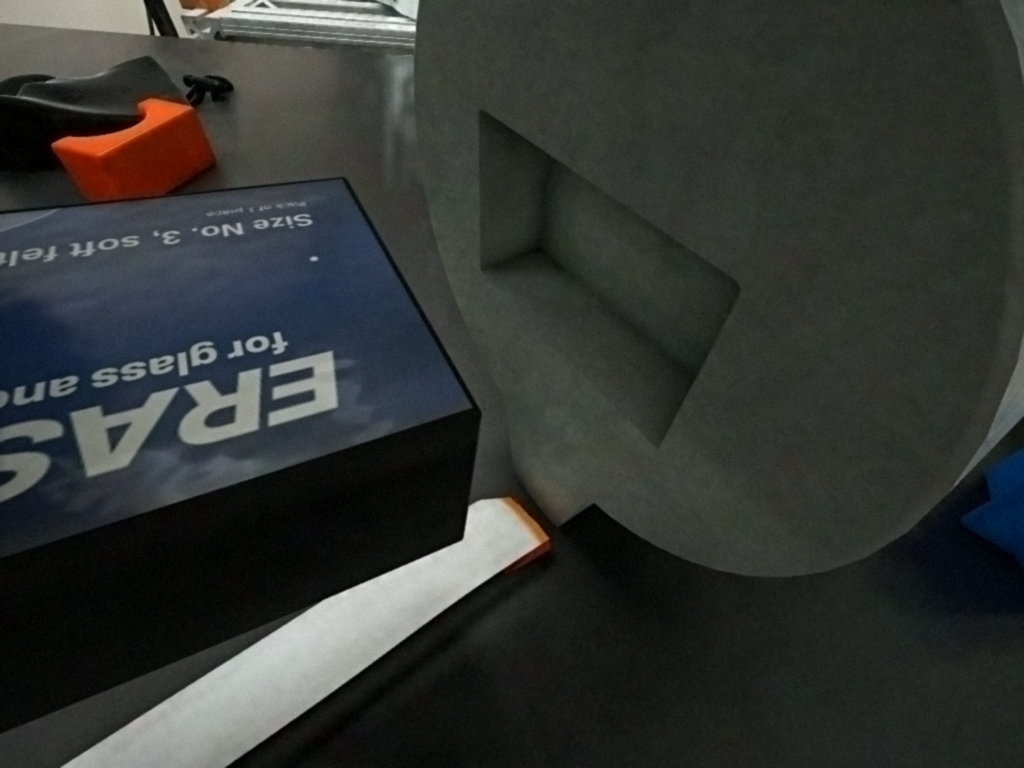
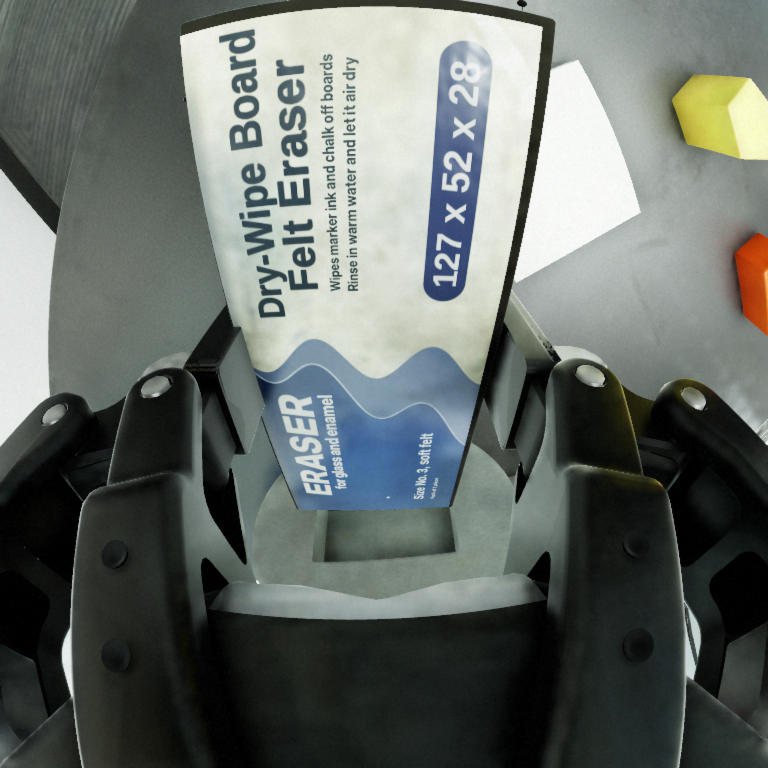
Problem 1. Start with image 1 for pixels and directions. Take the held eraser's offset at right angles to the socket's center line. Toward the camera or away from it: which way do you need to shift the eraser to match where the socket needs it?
Toward
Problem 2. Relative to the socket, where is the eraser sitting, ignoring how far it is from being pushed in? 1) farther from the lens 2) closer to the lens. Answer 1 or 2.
1
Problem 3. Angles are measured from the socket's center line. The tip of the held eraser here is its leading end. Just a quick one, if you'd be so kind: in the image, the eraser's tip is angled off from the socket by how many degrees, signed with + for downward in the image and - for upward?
+10°
